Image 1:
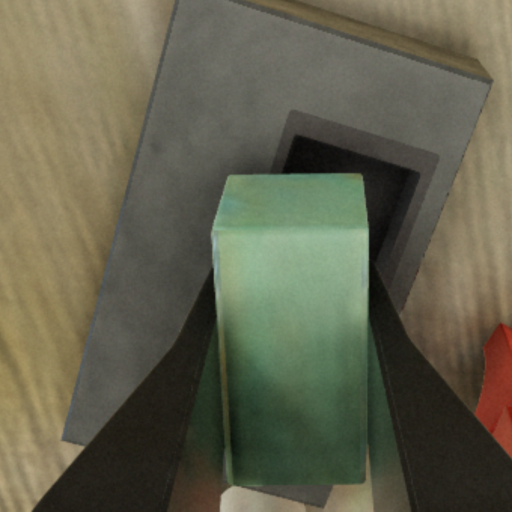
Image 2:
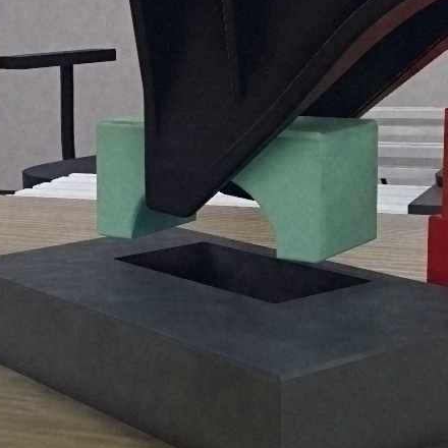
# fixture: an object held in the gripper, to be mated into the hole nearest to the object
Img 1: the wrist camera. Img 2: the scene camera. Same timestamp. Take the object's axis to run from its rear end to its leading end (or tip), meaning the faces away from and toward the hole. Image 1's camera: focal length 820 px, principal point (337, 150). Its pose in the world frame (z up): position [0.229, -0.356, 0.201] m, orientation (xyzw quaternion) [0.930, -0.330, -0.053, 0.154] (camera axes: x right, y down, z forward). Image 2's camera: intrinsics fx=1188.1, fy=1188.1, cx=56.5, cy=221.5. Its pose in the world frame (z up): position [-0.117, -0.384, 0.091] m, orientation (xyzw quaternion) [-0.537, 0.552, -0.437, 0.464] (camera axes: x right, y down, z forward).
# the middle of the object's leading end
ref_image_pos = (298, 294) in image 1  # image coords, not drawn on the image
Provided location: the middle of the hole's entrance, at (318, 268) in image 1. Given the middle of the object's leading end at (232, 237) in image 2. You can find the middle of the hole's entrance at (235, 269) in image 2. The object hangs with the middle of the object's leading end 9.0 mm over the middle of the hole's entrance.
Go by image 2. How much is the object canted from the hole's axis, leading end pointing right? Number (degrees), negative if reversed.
-1
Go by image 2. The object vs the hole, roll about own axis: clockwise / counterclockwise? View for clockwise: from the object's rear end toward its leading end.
Counterclockwise
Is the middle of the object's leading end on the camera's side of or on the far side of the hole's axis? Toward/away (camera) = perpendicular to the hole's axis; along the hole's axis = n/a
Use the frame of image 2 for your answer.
Camera's side
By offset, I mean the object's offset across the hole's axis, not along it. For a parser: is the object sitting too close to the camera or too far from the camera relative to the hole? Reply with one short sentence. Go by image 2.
It is too close to the camera.
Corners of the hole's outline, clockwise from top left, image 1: (294, 133), (421, 172), (339, 388), (222, 356)
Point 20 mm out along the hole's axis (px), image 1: (316, 310)
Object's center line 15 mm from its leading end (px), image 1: (295, 329)
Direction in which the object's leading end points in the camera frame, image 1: [-0.01, -0.33, 0.94]
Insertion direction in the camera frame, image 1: [0.00, -0.32, 0.95]
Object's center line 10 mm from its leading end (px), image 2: (232, 196)
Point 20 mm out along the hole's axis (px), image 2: (234, 189)
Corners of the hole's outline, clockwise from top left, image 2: (111, 258), (203, 241), (374, 281), (274, 304)
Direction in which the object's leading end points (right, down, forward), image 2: [0.03, 0.98, 0.19]
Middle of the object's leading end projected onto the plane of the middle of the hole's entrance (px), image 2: (233, 273)
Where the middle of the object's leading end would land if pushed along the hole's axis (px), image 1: (299, 276)
